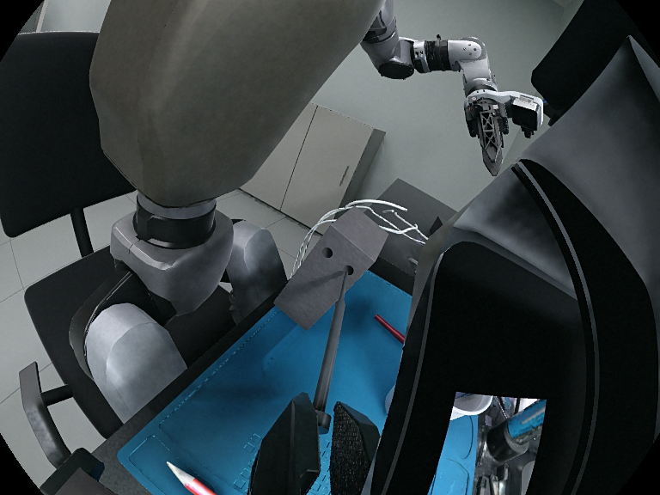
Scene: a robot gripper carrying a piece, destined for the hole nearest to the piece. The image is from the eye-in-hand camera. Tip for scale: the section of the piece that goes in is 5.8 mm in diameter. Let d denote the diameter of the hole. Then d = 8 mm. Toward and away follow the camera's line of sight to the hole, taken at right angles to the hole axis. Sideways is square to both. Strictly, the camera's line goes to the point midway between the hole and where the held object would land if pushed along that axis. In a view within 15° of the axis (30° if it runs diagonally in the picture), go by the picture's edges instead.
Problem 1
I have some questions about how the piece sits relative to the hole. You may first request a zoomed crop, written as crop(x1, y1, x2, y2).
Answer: crop(280, 230, 380, 330)
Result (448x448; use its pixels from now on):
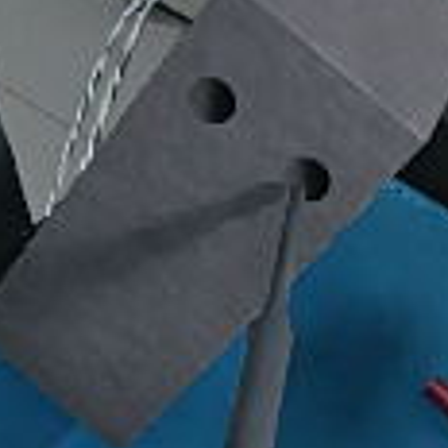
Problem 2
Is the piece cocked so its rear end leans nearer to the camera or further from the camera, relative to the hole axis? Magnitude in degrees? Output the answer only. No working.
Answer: Further, 0.8 deg
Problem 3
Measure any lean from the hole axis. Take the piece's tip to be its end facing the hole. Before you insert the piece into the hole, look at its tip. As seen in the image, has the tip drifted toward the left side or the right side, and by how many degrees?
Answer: The left side, 13.6 degrees
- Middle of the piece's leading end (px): (298, 191)
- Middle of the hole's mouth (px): (306, 179)
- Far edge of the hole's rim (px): (294, 197)
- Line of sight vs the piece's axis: 36.0 deg
